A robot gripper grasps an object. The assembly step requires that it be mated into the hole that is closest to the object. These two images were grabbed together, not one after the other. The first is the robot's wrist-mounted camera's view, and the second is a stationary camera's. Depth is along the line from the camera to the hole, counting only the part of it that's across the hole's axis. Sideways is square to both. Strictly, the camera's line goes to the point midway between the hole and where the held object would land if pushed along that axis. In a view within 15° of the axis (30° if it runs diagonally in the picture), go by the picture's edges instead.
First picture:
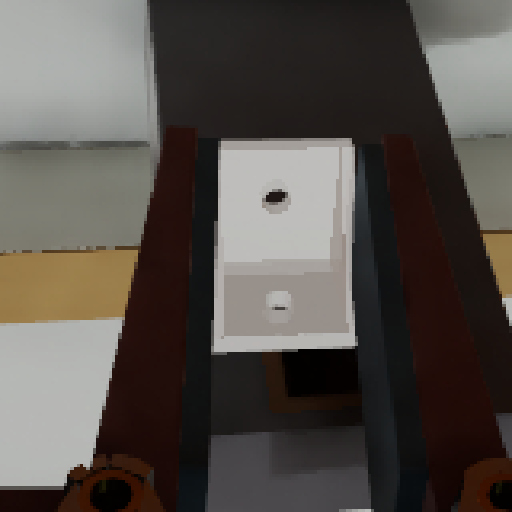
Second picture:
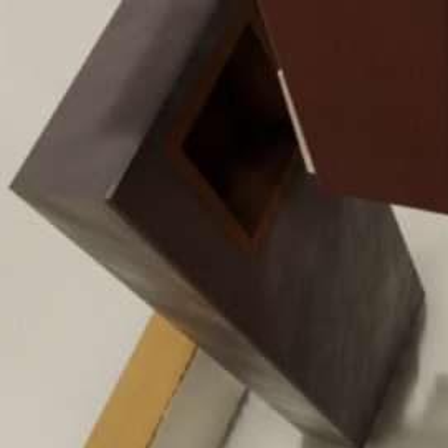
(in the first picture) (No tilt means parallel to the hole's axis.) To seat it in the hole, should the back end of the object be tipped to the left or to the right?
right
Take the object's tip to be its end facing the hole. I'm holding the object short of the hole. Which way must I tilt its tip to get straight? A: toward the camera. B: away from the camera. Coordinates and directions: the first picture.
B
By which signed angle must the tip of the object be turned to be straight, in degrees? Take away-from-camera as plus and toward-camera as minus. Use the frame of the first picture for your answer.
+10.6°
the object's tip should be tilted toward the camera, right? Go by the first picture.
no
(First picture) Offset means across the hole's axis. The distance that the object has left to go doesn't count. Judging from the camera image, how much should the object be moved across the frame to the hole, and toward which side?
12 mm toward the right
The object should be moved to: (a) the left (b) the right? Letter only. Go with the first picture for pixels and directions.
b
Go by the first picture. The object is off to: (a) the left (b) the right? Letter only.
a
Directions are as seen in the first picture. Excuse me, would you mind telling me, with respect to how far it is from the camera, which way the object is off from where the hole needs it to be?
Too near the camera
